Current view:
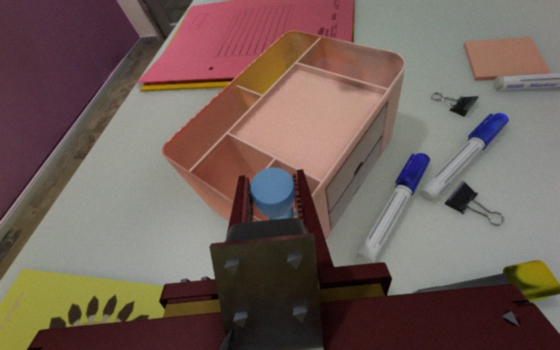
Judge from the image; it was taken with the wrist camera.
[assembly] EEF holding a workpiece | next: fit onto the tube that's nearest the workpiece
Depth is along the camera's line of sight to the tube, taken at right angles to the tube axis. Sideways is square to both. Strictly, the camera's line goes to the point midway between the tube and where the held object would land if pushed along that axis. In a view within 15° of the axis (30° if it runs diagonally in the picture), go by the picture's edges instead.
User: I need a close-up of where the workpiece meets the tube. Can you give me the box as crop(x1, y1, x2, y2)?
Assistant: crop(230, 160, 330, 260)
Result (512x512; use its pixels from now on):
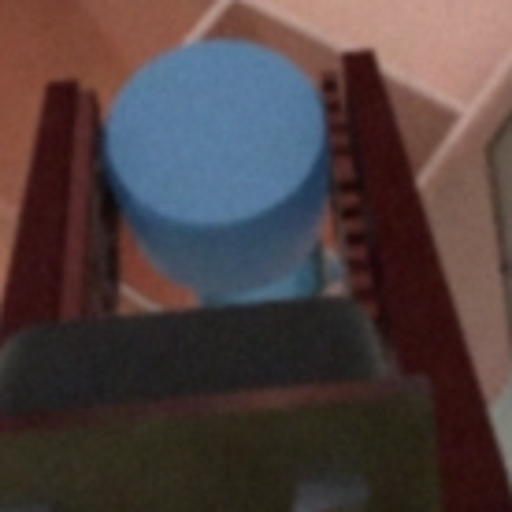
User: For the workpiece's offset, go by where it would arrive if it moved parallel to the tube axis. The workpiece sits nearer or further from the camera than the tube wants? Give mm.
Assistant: Nearer, 3 mm.
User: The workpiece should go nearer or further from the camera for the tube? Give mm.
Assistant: Further, 3 mm.
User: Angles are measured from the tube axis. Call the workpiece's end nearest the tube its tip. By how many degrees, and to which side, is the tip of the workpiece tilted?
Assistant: 7° to the left
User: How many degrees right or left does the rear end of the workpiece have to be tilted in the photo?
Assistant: 7° left.
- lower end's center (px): [229, 212]
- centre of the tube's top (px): [259, 271]
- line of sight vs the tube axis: 27 deg
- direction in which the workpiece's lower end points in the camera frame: [0.06, 0.57, 0.82]
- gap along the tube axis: 25 mm
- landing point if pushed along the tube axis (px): [262, 288]
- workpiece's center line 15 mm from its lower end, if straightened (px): [204, 156]
